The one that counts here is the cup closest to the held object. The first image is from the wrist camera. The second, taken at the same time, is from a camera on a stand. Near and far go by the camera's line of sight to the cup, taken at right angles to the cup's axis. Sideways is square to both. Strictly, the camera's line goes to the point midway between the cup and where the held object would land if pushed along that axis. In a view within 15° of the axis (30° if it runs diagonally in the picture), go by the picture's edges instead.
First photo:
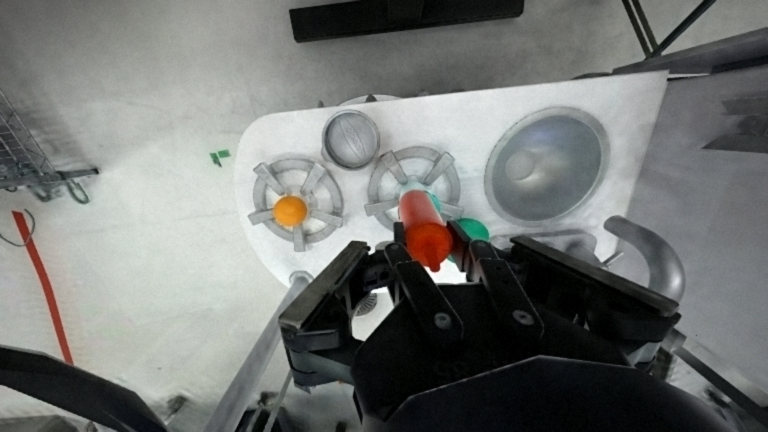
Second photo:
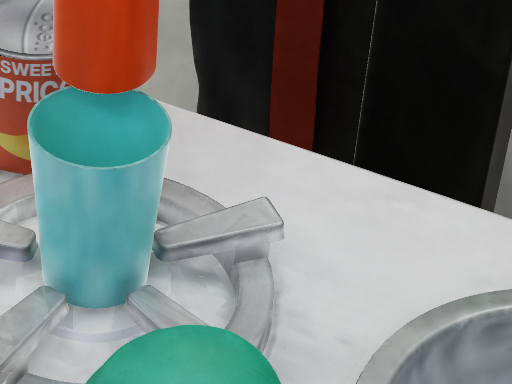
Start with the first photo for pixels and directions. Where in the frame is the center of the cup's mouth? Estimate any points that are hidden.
(419, 211)
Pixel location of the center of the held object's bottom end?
(415, 205)
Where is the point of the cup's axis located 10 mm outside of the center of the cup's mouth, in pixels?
(420, 214)
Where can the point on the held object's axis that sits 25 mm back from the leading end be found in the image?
(417, 214)
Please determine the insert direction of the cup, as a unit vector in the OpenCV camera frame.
[0.03, -0.36, 0.93]
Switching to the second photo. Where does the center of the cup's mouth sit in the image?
(100, 124)
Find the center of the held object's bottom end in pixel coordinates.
(104, 64)
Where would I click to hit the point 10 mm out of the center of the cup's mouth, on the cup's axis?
(100, 100)
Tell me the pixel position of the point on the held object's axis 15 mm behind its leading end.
(105, 27)
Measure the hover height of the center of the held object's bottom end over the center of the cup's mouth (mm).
14.7
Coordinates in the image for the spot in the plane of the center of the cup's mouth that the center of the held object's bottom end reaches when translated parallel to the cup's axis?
(103, 100)
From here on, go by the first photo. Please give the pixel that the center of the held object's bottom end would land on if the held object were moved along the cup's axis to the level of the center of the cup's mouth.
(413, 201)
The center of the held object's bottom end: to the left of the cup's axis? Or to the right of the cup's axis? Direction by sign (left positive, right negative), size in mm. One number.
+2.1
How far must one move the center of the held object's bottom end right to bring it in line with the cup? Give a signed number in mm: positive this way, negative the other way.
+2.1
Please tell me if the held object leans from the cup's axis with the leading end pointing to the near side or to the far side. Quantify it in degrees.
0.7° to the near side
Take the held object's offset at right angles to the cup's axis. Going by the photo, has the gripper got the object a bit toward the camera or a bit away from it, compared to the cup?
A bit toward the camera, 13.8 mm.
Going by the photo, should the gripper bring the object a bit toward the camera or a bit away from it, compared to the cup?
A bit away from the camera, 13.8 mm.
